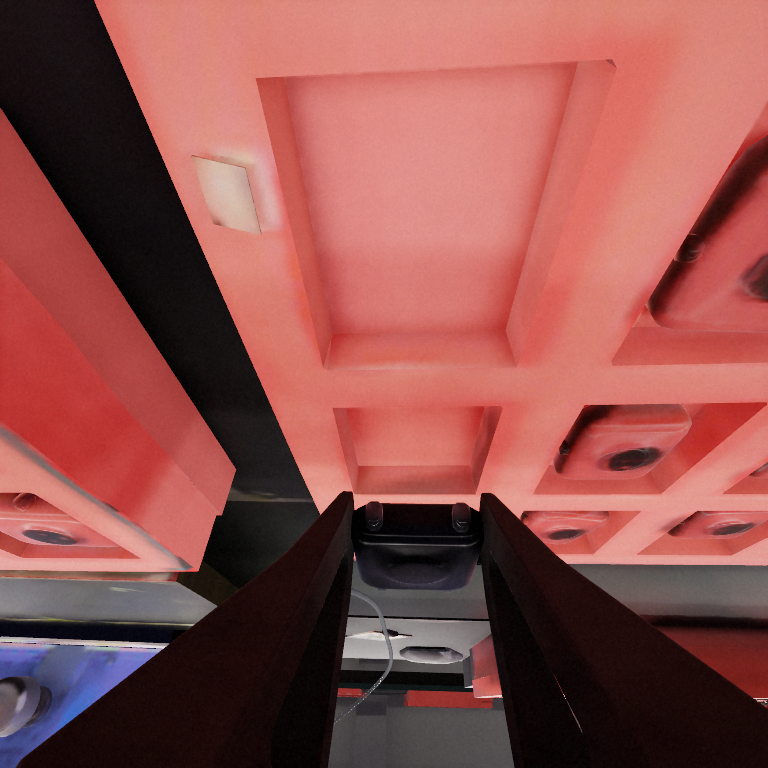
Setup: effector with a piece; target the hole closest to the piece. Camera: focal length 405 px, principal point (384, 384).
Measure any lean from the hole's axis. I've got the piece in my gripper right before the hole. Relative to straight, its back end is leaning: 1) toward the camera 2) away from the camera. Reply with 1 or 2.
1
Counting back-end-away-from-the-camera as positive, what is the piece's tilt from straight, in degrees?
-5.6 degrees
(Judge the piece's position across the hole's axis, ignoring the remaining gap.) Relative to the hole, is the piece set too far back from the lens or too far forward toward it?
Too far forward toward the lens, 4 mm.
